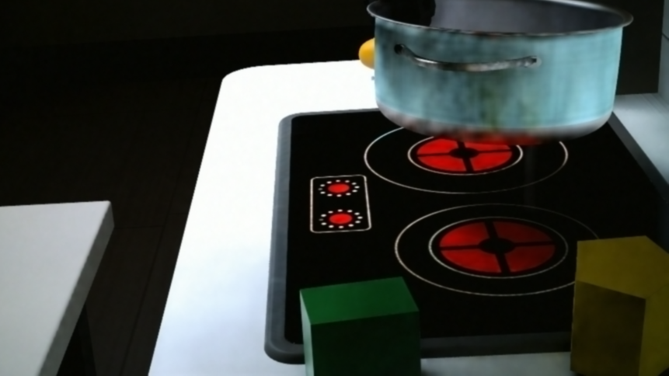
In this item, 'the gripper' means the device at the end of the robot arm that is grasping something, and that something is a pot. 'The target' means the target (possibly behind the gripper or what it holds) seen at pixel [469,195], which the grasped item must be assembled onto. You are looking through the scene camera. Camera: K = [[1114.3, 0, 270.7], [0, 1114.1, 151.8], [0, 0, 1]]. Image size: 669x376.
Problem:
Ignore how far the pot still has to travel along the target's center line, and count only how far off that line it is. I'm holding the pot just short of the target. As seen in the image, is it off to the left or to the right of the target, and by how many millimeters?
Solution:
To the right, 10.1 mm
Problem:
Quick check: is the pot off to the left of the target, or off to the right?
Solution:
It's off to the right.
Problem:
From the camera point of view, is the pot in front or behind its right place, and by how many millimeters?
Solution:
Behind, 2.4 mm
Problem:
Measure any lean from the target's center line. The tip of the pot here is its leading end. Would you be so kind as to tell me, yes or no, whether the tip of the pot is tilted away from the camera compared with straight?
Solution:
No
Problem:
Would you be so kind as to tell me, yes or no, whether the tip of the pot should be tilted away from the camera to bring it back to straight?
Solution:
Yes
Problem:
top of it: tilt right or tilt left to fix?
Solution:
left
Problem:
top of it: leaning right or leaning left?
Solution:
right
